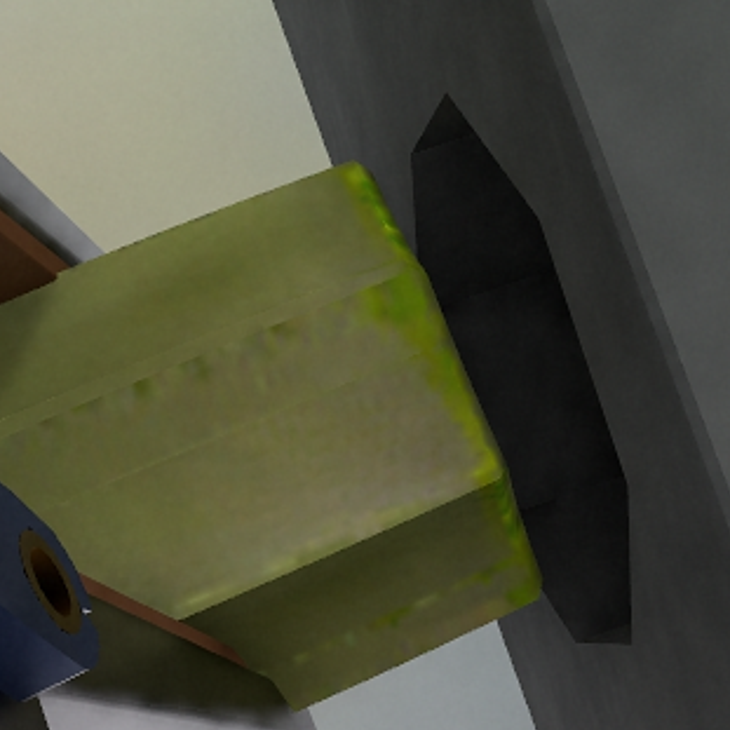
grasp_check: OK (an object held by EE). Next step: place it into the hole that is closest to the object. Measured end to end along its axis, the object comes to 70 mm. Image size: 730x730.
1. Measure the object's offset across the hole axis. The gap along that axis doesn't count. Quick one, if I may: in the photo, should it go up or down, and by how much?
Down, 2 mm

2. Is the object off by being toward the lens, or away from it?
Away from the lens, 5 mm.

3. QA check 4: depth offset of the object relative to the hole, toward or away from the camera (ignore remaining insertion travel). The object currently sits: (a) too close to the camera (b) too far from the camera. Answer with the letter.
b

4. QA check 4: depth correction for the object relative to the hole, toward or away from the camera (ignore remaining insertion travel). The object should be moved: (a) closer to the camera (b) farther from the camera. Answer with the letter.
a

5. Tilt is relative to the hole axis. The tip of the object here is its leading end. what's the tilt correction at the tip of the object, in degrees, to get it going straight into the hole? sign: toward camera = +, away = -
-8°

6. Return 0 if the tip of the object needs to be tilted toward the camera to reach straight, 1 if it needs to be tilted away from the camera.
1

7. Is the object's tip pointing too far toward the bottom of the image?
No
